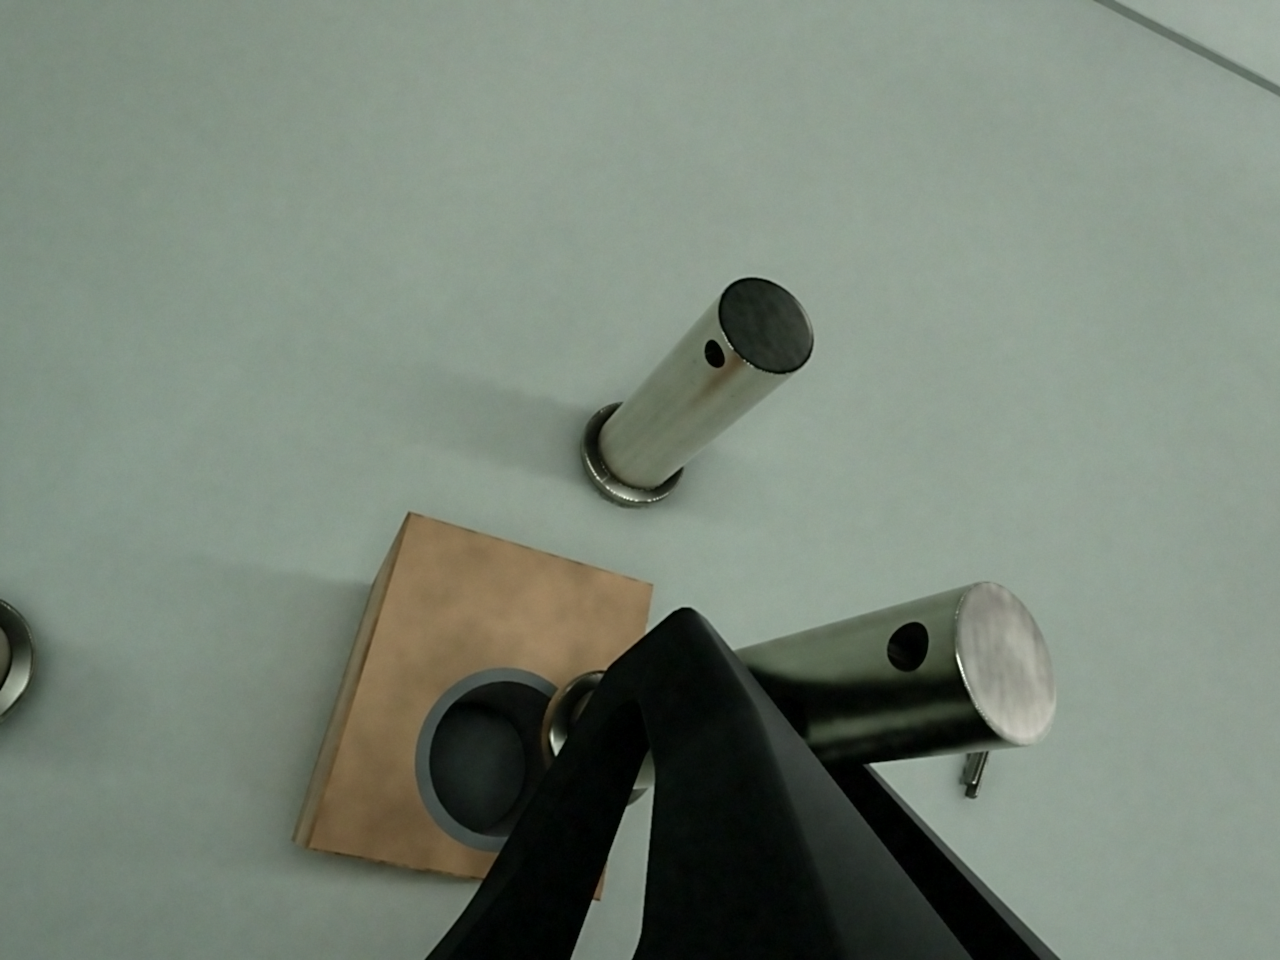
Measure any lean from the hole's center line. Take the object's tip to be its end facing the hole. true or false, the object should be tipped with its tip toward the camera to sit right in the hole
false

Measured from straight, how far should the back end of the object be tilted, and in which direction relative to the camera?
12°, toward the camera

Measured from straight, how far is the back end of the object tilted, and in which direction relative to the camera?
12°, away from the camera

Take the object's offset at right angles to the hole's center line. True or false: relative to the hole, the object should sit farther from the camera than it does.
False

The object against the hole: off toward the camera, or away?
away

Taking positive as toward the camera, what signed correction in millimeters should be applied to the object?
+10 mm
